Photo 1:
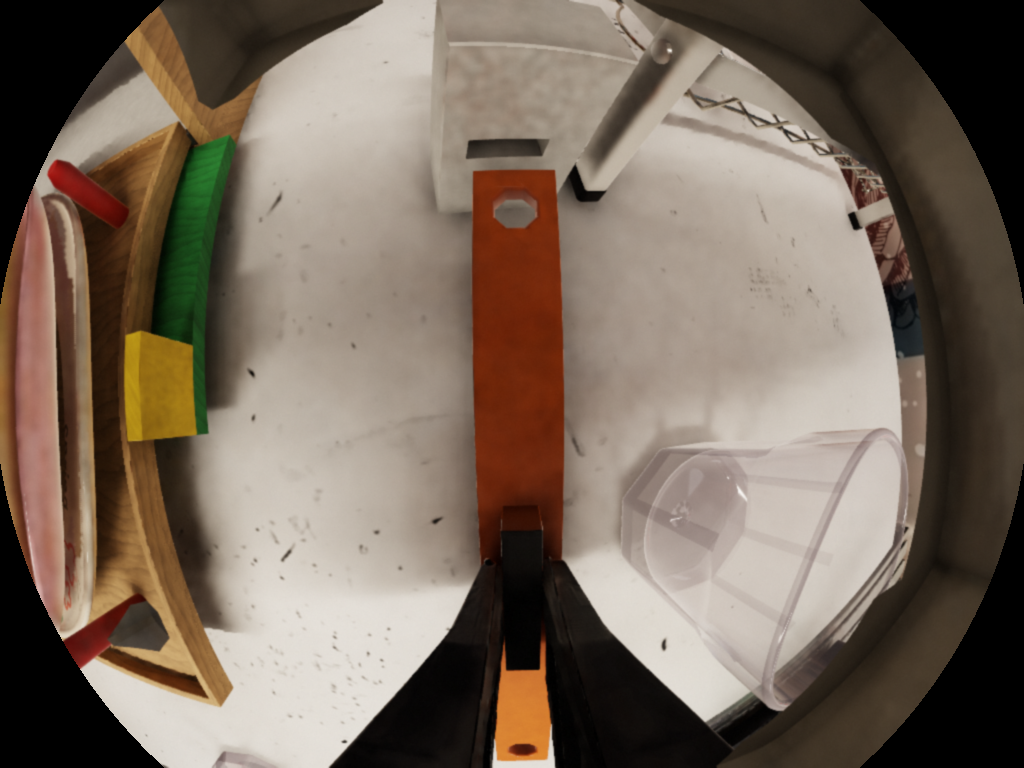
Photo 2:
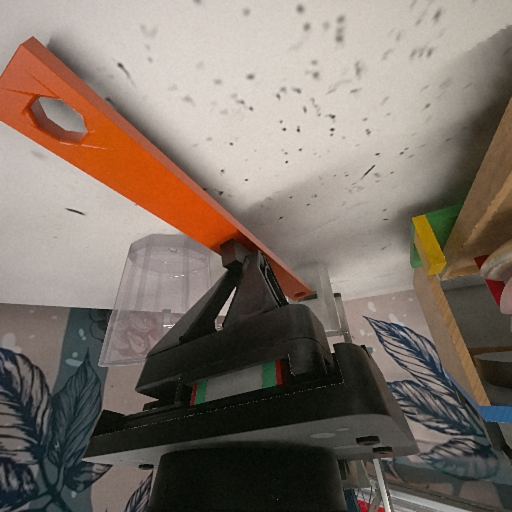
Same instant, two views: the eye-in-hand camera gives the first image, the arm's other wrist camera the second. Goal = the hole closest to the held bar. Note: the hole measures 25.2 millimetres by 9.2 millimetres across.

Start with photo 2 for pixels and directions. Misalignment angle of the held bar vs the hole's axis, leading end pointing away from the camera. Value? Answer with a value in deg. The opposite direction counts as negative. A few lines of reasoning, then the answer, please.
If it were straight, the held bar would be seen about 28° from end-on
It's seen about 23° from end-on
Its rear end leans 28 - 23 = 5° nearer to the camera, so its leading end points further from the camera
=> 5
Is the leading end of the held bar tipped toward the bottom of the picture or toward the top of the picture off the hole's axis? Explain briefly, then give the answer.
Leading end at [302, 294]
50 mm back along its center line: [285, 281]
If it were straight, that would be at [278, 288]
The difference has a component of 8.1 px toward the top of the picture
At about 1.03 px/mm, that's 8.1 / 1.03 = 7.9 mm
Its rear end leans asin(7.9 / 50) = 9° that way, so its leading end points toward the bottom of the picture
=> Down
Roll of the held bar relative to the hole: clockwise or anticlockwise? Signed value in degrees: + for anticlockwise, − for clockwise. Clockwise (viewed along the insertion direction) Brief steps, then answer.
Across its leading end, its midline runs from [293, 297] to [312, 290]
Matched to the hole, that would run from [292, 295] to [312, 292]
So it's rolled about 12° anticlockwise
=> 12
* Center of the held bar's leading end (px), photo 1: [514, 175]
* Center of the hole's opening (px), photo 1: [507, 148]
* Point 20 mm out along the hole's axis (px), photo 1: [520, 199]
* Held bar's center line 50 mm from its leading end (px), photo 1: [517, 338]
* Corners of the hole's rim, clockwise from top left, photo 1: [468, 140], [550, 139], [542, 156], [465, 159]
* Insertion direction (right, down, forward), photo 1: [-0.19, -0.98, 0.03]
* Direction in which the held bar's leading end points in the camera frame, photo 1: [-0.02, -1.00, -0.04]
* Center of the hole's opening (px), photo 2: [307, 296]
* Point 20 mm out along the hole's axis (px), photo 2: [299, 294]
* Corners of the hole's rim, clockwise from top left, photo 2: [297, 294], [316, 290], [317, 298], [298, 302]
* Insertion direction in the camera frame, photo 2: [0.63, 0.25, 0.74]
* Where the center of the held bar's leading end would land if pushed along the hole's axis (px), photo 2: [306, 295]
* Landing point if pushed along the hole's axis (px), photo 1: [507, 151]
